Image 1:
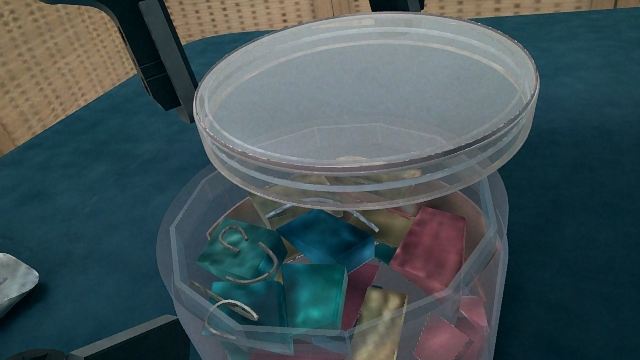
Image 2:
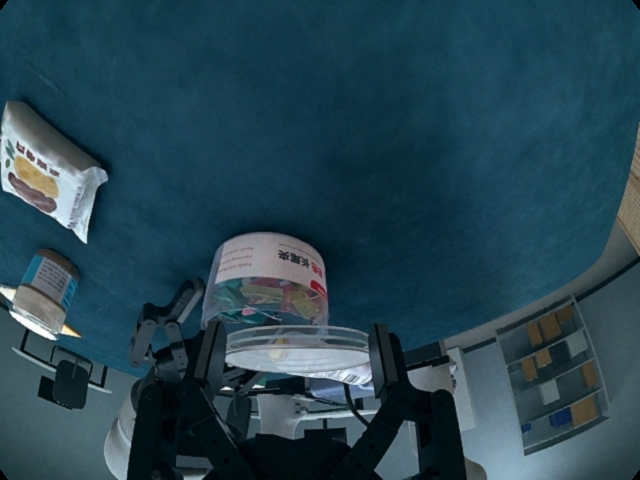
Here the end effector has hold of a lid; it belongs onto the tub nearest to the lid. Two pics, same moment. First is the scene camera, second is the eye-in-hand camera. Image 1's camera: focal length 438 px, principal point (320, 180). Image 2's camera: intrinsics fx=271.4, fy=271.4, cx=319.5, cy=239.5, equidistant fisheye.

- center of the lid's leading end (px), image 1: (359, 104)
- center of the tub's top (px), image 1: (325, 199)
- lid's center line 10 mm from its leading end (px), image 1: (357, 75)
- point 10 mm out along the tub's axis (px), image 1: (320, 170)
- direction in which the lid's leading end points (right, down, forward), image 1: [0.12, 0.78, 0.62]
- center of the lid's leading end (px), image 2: (298, 346)
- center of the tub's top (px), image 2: (264, 333)
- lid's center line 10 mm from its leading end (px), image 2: (298, 360)
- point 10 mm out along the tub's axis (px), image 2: (263, 346)
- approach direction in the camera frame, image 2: [-0.04, -0.76, 0.64]
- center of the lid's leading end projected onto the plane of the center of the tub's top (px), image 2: (297, 326)
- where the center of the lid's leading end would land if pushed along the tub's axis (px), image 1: (364, 145)
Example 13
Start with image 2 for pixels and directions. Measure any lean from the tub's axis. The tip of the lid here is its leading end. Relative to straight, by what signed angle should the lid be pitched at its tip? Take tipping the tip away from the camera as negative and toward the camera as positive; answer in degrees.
-4.7°
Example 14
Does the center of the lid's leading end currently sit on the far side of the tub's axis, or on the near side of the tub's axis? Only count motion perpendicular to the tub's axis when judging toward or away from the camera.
near side
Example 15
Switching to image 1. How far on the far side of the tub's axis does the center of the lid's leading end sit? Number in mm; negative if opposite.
26.7
